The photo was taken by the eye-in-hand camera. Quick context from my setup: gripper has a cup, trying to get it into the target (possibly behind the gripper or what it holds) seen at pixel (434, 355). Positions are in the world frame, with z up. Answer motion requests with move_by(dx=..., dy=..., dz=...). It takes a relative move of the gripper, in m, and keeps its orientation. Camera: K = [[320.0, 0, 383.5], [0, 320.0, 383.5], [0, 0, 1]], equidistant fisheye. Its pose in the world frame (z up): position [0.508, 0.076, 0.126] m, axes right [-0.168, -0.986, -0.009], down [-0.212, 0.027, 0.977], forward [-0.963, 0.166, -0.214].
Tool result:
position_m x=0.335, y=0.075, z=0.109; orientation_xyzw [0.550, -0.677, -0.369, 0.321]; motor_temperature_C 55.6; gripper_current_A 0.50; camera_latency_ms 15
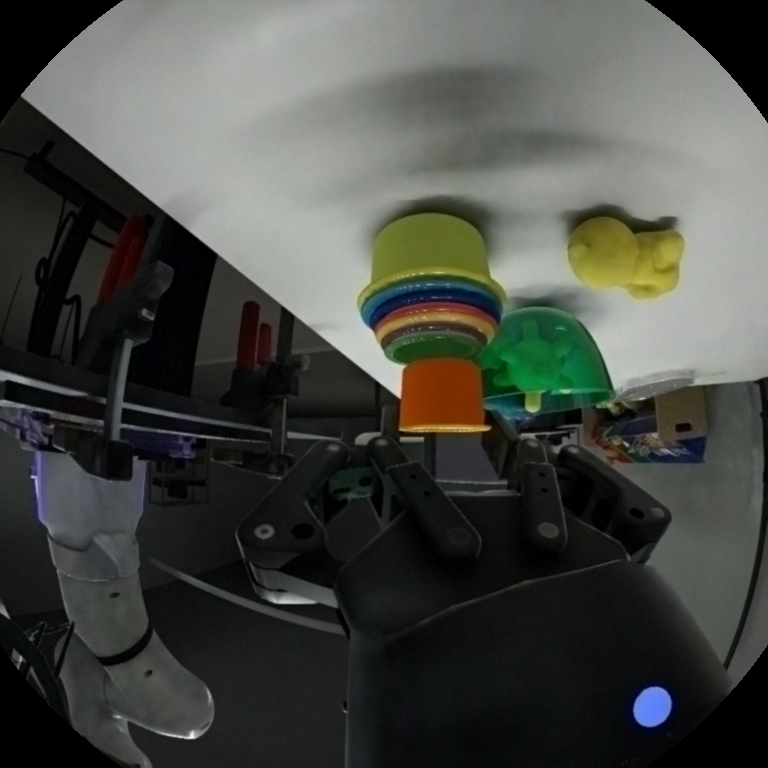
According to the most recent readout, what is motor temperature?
55.6 C
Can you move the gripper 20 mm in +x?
move_by(dx=0.020, dy=0.000, dz=0.000)
